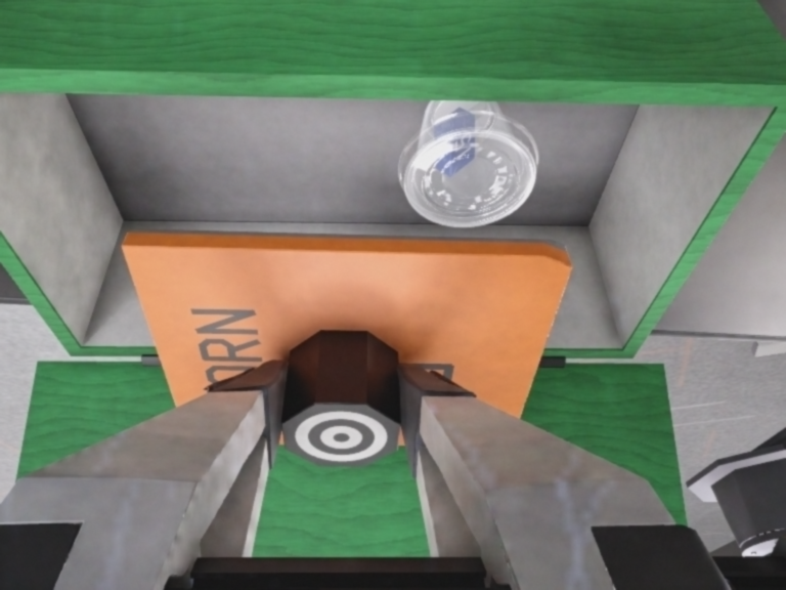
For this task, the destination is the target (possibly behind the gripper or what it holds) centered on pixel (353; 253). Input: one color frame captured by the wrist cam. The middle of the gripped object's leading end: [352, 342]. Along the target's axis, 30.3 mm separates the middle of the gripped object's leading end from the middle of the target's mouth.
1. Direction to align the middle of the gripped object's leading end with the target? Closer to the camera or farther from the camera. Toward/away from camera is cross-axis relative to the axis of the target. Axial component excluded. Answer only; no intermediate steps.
Closer

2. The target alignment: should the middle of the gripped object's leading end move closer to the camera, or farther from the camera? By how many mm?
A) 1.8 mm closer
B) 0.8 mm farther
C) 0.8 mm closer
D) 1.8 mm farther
A

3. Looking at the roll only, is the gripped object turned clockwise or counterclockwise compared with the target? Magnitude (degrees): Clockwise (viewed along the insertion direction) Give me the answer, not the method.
1° clockwise

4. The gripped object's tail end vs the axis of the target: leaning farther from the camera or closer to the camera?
Closer

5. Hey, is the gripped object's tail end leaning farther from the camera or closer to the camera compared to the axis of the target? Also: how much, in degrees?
8° closer

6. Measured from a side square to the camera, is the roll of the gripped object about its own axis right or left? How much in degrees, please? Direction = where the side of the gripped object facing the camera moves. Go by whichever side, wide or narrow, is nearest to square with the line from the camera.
1° left

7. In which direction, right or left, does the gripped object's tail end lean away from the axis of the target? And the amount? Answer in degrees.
0°

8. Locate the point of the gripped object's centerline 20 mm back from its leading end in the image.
[350, 403]

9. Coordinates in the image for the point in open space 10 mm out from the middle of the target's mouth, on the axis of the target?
[352, 280]

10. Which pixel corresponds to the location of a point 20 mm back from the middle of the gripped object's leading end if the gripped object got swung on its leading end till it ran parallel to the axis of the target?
[350, 408]

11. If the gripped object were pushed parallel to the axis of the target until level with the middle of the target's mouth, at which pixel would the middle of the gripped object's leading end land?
[355, 257]

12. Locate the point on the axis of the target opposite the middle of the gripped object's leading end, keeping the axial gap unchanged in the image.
[351, 338]
